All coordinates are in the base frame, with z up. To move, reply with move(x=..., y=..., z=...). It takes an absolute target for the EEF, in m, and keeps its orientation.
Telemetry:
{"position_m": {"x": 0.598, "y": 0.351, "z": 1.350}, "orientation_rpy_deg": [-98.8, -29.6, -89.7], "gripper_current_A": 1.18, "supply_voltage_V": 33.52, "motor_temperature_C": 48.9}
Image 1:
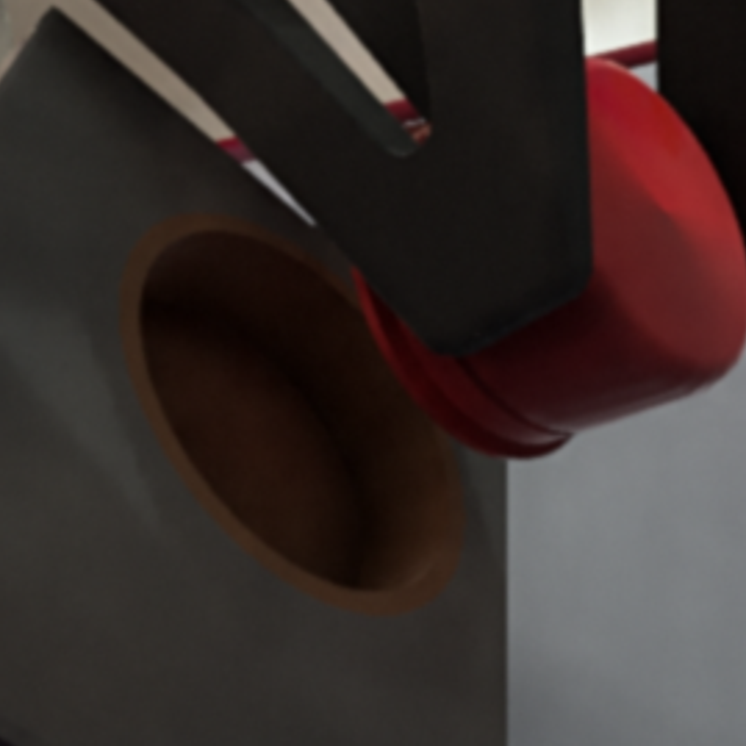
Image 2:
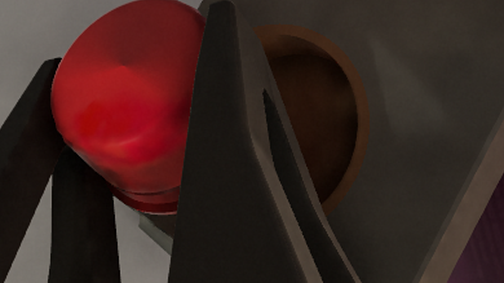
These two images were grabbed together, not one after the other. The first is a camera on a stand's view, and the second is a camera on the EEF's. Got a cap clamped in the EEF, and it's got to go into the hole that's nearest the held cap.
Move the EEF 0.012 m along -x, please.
move(x=0.586, y=0.351, z=1.350)
